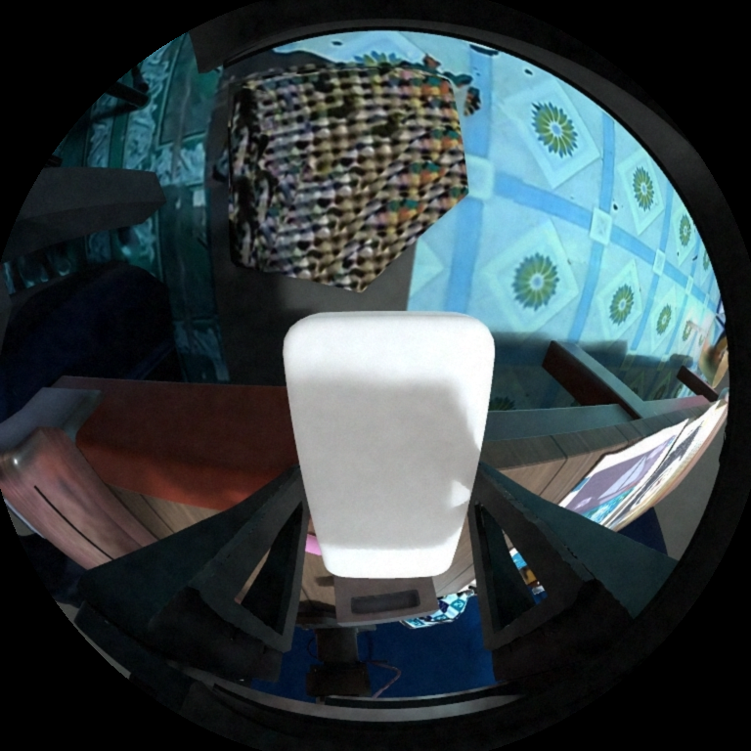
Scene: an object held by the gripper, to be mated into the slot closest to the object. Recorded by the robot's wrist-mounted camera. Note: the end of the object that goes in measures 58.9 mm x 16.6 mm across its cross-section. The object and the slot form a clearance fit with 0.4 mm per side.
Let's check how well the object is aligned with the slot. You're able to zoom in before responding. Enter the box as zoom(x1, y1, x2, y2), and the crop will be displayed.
zoom(210, 230, 630, 650)
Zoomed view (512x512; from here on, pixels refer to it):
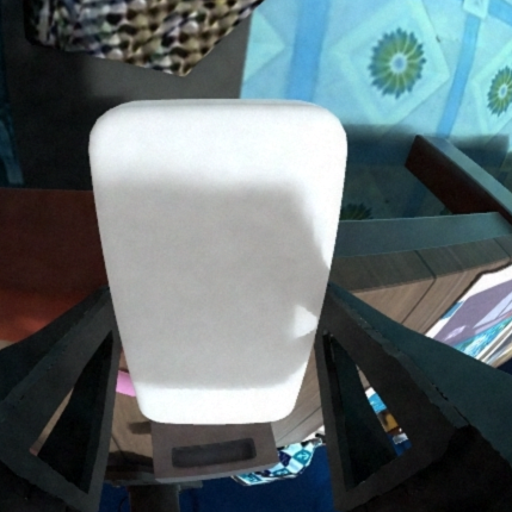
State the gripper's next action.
Tilt the object's tail end 13° down in the image, pivoting on its leading end. Turn it 8° counterclockwise, as seen from its tail end. Move the object 0.6 mm up in the image. Then guide it straight in.
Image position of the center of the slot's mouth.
(213, 454)
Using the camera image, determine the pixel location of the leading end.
(216, 410)
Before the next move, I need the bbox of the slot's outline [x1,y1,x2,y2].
[170, 437, 257, 468]
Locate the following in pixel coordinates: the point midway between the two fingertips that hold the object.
(218, 303)
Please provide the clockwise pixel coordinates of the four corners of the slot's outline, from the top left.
(170, 447), (252, 437), (257, 457), (172, 468)
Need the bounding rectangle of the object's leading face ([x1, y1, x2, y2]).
[152, 392, 280, 423]
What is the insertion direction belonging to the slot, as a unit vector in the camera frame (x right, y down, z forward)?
[0.02, 0.84, 0.54]
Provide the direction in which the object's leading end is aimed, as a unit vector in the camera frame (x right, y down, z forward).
[0.02, 0.94, 0.33]
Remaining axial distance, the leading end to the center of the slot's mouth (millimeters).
Unclear from nearly end-on: probably 96 to 124 mm. A look from the side would help.
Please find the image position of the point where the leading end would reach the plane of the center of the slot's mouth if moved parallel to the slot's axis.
(214, 454)
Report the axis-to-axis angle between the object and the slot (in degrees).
13
